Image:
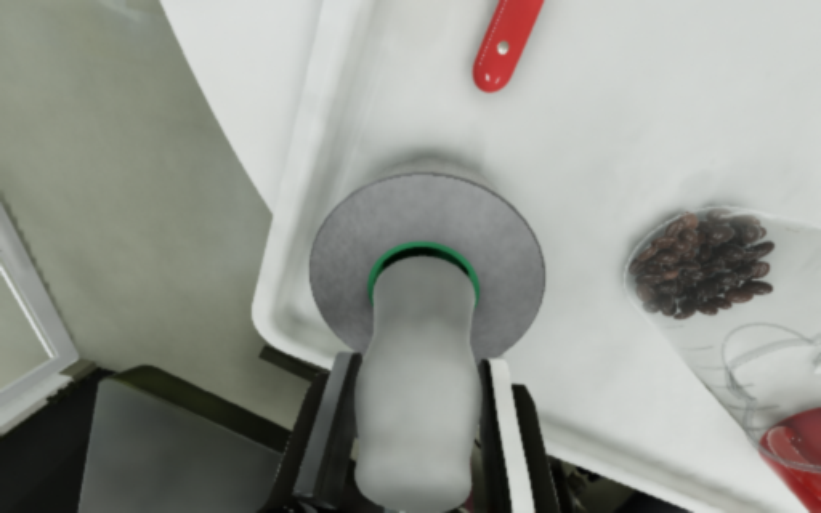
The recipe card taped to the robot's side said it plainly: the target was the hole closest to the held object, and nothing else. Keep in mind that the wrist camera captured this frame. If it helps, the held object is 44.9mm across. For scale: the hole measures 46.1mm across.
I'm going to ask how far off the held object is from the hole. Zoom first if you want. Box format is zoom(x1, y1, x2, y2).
zoom(150, 63, 600, 513)
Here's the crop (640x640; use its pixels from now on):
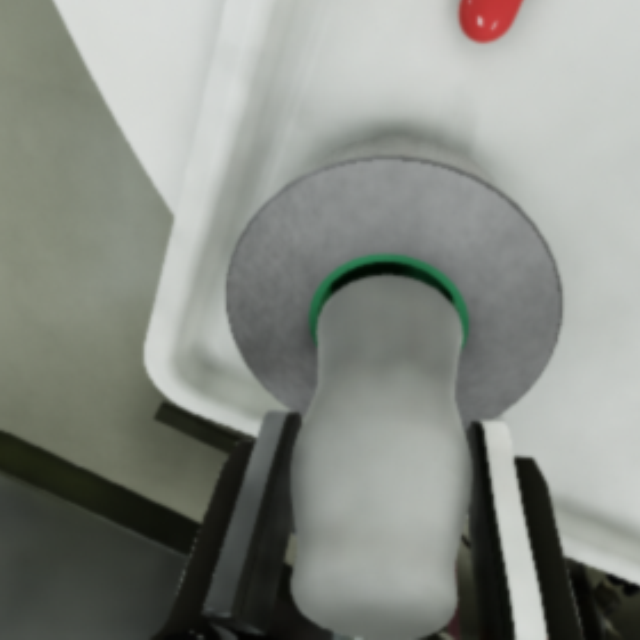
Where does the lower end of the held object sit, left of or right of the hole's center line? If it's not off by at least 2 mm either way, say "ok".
ok
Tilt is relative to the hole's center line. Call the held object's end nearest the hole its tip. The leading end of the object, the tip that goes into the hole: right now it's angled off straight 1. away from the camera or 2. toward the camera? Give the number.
2
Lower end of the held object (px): [388, 335]
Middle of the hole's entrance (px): [387, 327]
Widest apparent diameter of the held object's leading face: 144 px
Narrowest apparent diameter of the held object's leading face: 110 px
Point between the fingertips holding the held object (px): [383, 425]
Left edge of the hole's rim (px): [316, 320]
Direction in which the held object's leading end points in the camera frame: [0.08, -0.53, 0.85]
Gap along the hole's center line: 3.9 mm
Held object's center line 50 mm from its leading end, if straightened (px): [376, 479]
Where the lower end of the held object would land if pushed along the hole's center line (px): [389, 328]
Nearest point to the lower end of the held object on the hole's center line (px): [386, 334]
